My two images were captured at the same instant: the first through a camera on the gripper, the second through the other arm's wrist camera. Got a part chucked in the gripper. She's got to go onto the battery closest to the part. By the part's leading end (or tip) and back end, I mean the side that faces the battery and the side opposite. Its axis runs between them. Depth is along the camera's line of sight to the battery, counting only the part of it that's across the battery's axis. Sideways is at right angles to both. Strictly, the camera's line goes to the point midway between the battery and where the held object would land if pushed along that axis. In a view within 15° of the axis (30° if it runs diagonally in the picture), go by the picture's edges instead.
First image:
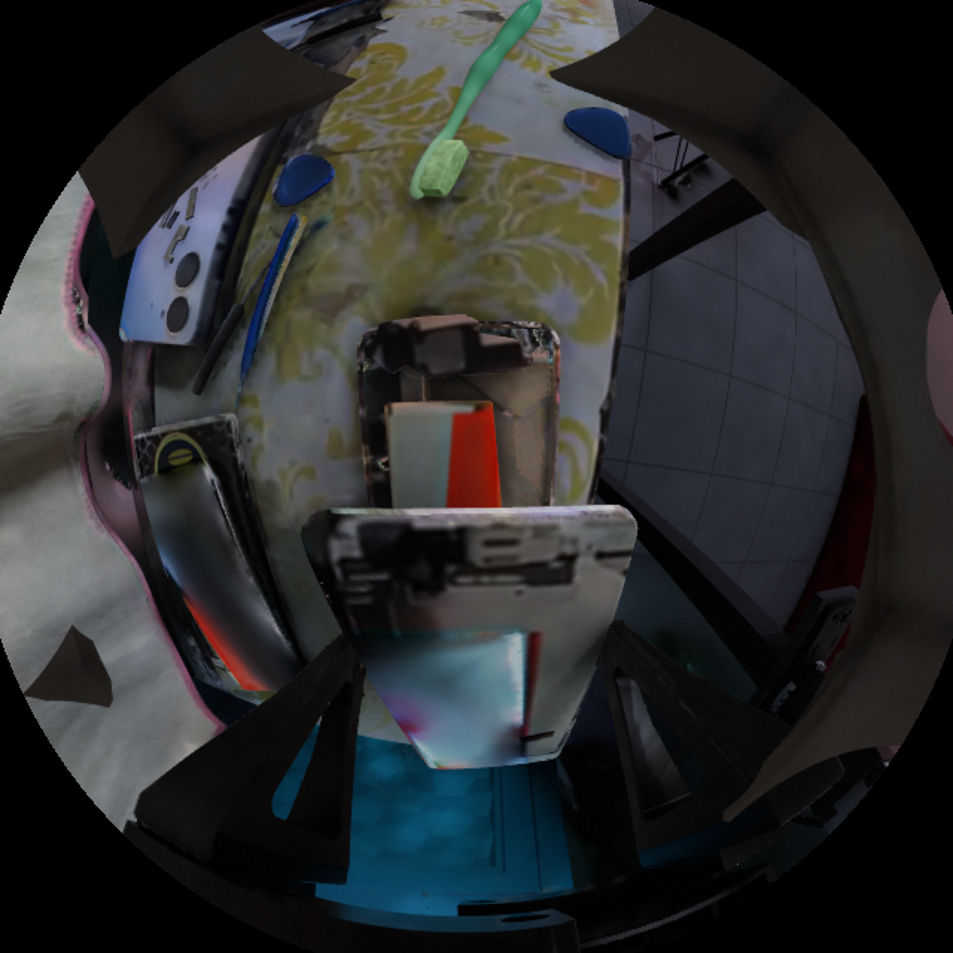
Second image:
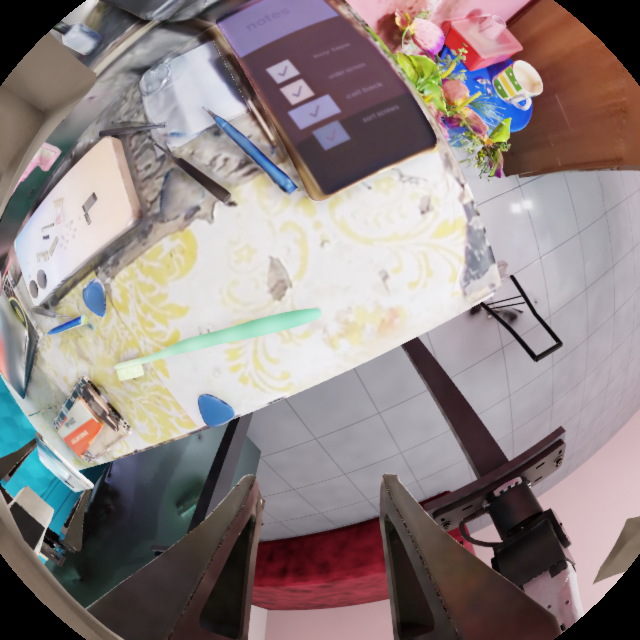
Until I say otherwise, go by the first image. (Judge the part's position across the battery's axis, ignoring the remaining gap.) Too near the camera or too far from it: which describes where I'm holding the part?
Too far from it.
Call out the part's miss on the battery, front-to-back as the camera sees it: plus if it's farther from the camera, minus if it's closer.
+33 mm
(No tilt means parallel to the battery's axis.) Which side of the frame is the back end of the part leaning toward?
Right
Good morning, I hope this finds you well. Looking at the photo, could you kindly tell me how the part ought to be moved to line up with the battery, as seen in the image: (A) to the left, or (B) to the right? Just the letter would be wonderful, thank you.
A
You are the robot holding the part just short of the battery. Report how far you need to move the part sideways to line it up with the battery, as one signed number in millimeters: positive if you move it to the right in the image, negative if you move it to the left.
-12 mm
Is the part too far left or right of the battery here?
right
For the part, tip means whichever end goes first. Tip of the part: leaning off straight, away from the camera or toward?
Toward
